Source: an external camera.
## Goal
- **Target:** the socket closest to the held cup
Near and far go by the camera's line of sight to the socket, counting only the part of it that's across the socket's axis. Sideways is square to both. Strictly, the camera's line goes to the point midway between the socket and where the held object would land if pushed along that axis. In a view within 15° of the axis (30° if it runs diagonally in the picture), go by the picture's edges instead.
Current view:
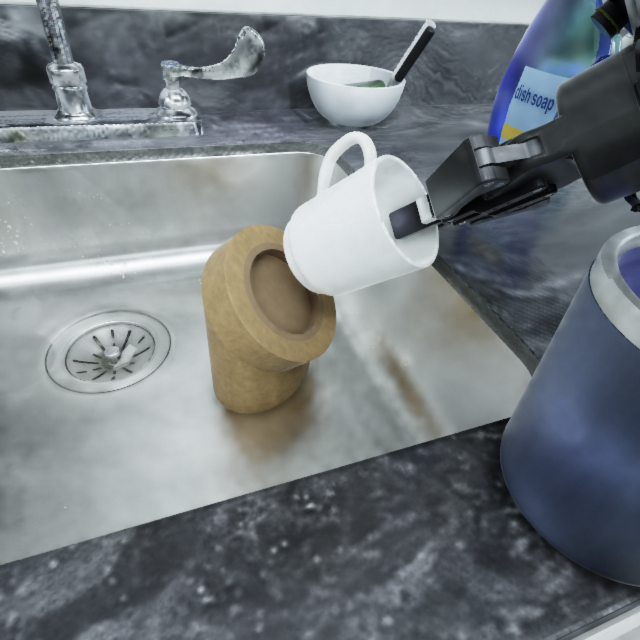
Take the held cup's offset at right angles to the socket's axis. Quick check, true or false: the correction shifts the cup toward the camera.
True
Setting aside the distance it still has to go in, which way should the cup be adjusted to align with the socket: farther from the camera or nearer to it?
Nearer
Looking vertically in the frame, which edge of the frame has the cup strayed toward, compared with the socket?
The top edge
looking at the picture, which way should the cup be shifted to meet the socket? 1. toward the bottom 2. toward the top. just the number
1
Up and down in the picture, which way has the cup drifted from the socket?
Up
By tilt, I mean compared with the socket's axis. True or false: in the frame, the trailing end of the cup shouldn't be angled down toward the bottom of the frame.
True
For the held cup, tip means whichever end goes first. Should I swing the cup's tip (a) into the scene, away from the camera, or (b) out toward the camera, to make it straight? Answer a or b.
b
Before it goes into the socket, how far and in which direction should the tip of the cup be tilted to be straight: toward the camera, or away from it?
3.6° toward the camera
